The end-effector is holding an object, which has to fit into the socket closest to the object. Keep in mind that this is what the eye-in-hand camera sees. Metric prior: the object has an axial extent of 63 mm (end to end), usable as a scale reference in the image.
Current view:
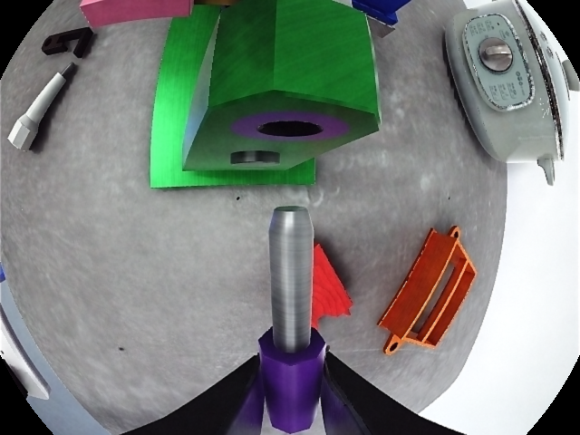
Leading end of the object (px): [290, 207]
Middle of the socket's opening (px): [289, 129]
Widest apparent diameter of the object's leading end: 38 px
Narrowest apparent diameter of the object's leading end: 5 px
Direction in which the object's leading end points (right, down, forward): [-0.01, -0.99, -0.16]
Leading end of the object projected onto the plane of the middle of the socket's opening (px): [290, 134]
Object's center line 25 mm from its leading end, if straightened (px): [291, 326]
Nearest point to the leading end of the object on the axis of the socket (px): [290, 211]

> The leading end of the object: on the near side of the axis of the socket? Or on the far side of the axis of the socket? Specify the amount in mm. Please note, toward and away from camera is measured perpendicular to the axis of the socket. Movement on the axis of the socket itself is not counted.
Far side, 4.6 mm

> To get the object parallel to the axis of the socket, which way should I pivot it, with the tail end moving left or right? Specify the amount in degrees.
0 degrees
